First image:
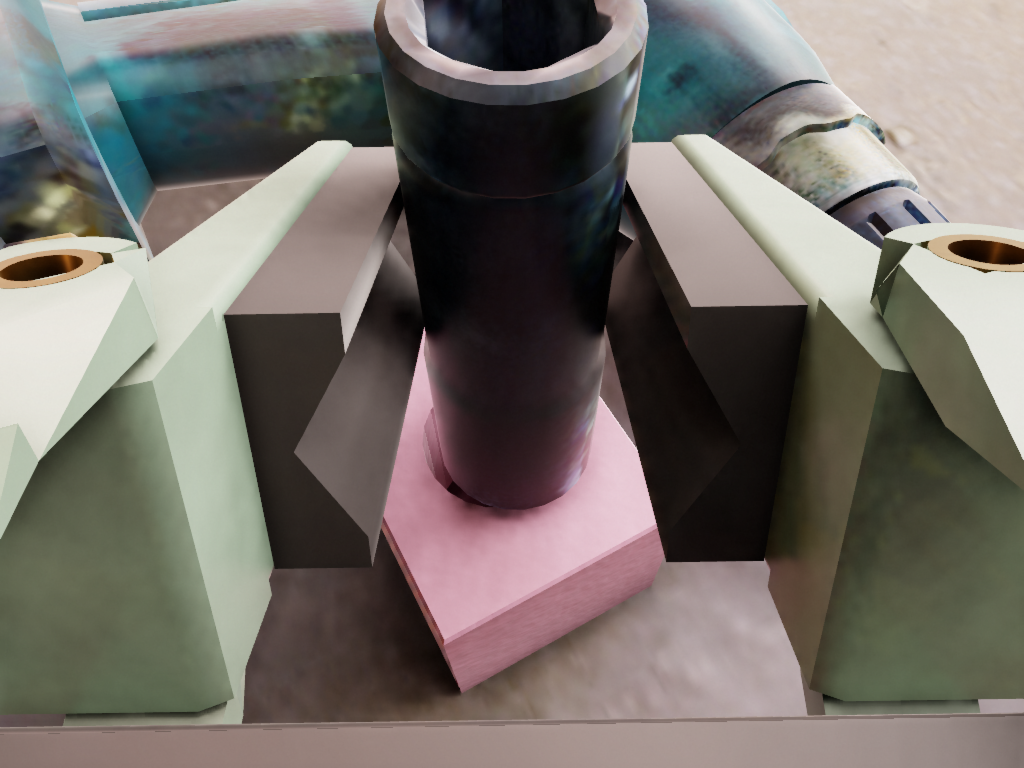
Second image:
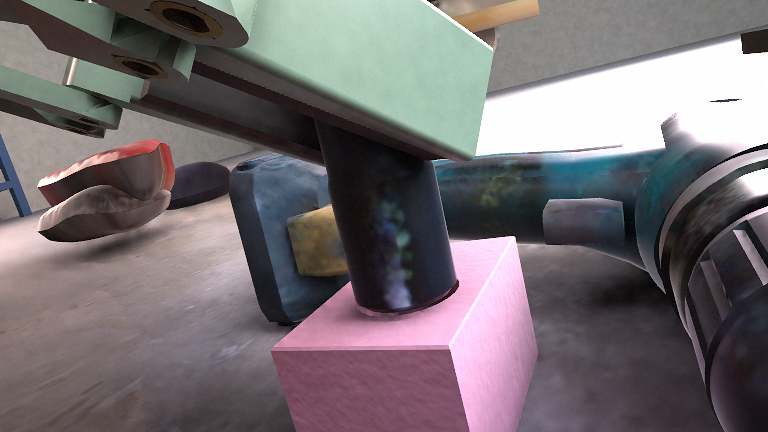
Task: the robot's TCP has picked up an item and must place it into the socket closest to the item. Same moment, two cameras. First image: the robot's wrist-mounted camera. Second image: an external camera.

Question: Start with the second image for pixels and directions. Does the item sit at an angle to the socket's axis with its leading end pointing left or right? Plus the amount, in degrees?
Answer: 1° left
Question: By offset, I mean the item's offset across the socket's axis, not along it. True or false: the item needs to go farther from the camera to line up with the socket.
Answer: True
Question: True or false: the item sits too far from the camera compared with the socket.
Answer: False
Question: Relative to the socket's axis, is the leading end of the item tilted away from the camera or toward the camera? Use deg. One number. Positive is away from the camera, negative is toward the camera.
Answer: 0
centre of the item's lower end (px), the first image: (515, 444)
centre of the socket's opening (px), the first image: (498, 436)
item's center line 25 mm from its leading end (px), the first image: (514, 355)
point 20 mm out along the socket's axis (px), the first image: (494, 370)
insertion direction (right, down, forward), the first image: [0.02, 0.51, 0.86]
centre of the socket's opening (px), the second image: (407, 292)
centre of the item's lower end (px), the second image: (406, 293)
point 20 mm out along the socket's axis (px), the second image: (387, 211)
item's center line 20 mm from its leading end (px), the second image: (387, 208)
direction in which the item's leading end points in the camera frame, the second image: [0.22, 0.96, 0.19]
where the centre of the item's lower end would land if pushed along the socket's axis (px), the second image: (408, 298)
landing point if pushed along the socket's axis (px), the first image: (516, 448)
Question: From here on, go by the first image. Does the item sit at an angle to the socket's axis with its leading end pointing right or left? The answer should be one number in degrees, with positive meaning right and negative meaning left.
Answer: -1
